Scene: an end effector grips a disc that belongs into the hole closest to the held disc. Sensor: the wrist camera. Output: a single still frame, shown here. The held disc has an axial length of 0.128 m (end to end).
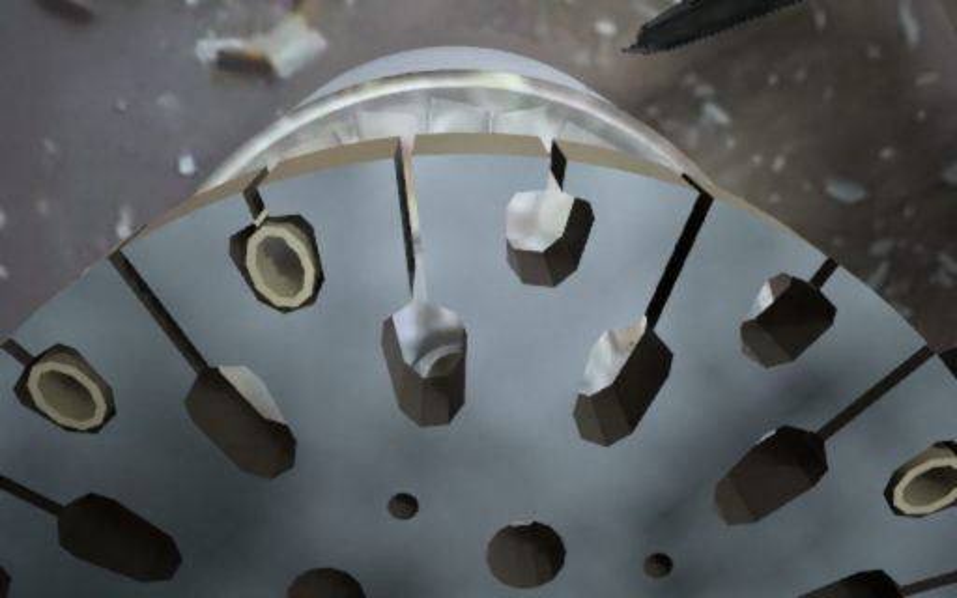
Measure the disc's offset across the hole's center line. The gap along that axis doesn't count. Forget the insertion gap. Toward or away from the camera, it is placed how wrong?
Too much toward the camera

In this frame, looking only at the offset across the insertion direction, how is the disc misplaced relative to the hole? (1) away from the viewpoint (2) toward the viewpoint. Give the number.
2

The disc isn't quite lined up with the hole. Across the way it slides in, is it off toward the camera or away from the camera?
toward
